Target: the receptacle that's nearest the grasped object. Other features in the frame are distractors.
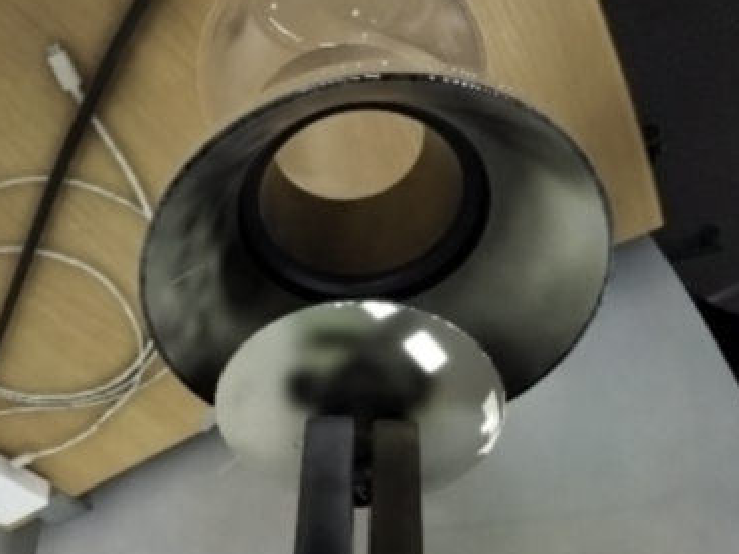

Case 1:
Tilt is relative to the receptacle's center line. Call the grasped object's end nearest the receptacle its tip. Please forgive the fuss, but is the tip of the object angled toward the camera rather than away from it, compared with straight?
No

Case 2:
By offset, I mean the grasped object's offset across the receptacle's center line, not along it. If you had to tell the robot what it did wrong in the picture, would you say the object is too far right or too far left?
I'd say it's too far left.

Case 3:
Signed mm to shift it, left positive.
-7 mm

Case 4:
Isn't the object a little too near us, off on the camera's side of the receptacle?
No

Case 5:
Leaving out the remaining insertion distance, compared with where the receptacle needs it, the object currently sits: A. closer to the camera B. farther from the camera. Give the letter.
B

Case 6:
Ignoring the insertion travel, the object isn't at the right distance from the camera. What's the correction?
Bring it closer to the camera.

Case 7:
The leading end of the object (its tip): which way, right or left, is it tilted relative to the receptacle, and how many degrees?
Right, 5°

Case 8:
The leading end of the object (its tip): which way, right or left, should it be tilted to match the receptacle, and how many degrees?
Left, 5°

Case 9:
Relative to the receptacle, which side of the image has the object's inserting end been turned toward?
Right
